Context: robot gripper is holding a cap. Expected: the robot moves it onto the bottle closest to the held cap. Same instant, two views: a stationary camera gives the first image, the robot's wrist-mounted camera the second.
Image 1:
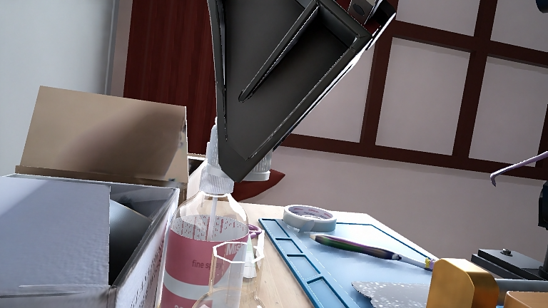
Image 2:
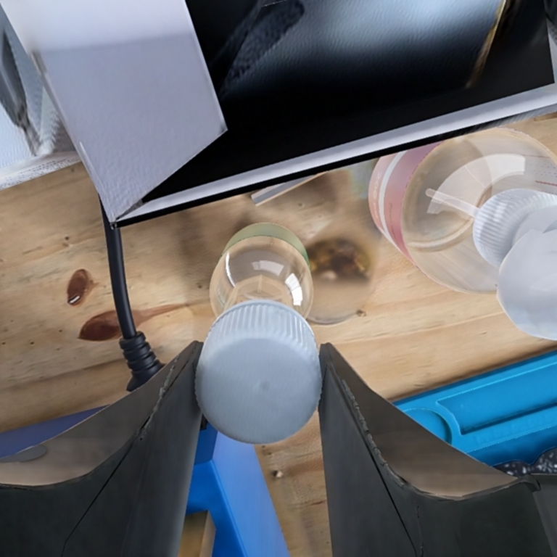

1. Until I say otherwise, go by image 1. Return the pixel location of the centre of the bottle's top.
(238, 251)

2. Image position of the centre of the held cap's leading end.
(237, 174)

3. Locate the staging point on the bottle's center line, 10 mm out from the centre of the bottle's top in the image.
(240, 232)

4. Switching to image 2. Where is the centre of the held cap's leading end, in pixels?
(260, 352)

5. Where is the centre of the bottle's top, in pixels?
(256, 325)

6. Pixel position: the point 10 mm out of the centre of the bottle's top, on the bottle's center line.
(255, 335)

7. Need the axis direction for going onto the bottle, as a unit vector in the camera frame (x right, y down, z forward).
[0.00, -0.26, 0.97]

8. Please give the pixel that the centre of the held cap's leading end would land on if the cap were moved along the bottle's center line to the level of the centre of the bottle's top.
(264, 309)

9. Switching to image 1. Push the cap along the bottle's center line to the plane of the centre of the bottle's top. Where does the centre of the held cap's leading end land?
(228, 247)

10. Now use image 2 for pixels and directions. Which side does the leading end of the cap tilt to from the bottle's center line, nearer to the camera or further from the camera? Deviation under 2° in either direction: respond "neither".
neither

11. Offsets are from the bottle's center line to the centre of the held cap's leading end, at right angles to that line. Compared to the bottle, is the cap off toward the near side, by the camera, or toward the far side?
Toward the near side, 6 mm.
